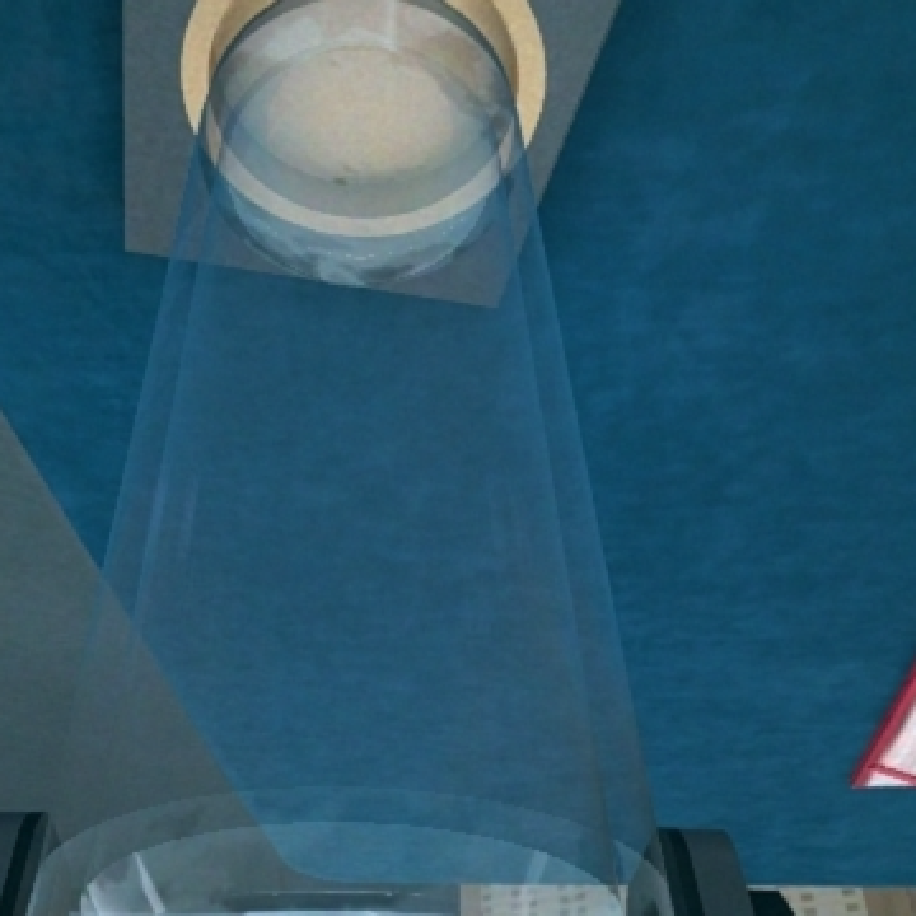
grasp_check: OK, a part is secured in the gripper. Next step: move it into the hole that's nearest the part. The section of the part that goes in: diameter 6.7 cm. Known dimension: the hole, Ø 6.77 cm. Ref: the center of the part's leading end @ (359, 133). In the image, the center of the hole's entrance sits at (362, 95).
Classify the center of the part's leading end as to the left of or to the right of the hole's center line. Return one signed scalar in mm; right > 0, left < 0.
0

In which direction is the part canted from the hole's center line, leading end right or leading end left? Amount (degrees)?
1 deg left

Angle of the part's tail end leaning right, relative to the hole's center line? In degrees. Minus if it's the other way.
1

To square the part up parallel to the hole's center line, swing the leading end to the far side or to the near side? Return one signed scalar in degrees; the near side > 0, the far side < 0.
5

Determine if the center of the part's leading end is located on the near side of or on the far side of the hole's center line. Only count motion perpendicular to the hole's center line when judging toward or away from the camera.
far side
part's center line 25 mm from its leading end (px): (357, 199)
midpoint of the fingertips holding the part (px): (351, 857)
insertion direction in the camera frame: [0.04, -0.79, 0.61]
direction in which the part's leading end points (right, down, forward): [0.02, -0.74, 0.67]
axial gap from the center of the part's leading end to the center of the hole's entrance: 10 mm
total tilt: 5 deg
